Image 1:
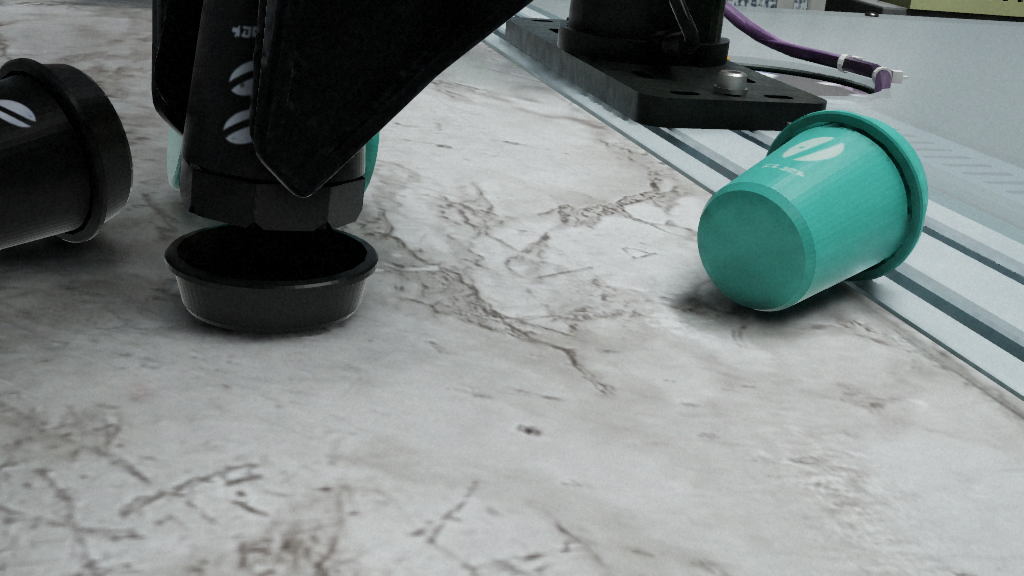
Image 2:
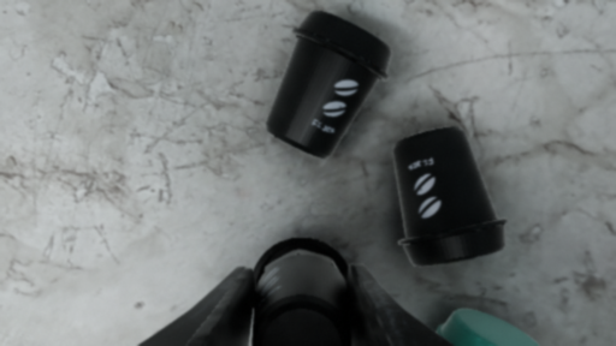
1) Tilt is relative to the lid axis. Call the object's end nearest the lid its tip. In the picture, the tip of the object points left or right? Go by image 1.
left
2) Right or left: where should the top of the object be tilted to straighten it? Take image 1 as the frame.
left
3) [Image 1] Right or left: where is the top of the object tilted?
right
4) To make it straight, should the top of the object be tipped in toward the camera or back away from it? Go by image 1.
It should be tipped 2 degrees in toward the camera.
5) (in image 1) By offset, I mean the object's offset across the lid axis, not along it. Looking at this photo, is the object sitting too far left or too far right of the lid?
It's sitting too far left.
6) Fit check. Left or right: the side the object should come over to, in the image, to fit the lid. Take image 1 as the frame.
Right
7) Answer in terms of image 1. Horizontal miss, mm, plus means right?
-0.6 mm
